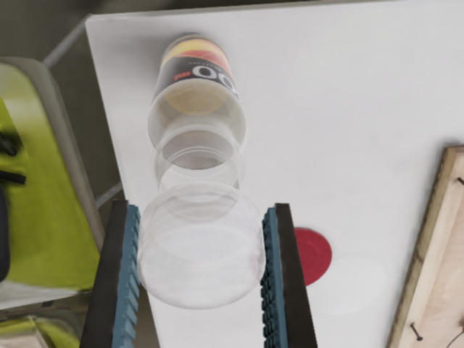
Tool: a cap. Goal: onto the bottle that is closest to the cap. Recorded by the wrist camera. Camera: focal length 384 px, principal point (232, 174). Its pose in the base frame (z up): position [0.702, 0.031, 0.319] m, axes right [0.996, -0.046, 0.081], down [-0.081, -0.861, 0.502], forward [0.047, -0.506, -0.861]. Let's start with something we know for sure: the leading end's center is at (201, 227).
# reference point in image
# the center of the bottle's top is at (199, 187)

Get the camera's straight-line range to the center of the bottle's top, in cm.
15.6 cm
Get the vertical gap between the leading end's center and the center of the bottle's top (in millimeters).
25.0 mm
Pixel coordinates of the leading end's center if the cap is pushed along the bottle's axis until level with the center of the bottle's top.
(200, 189)
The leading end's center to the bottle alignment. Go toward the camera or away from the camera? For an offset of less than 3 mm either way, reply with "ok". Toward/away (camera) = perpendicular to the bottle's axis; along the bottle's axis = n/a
ok
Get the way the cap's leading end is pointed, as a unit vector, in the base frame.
[0.00, 0.09, -1.00]
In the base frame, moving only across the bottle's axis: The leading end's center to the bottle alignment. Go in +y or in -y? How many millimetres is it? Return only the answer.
+y, 0.7 mm
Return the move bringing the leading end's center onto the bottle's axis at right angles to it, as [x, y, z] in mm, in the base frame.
[-0.4, 0.7, 0.0]
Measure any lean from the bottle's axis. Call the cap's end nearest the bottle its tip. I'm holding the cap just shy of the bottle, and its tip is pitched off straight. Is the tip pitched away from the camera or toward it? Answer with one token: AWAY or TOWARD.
TOWARD
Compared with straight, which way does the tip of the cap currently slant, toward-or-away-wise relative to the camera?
Toward the camera
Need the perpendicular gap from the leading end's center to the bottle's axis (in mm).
0.7 mm
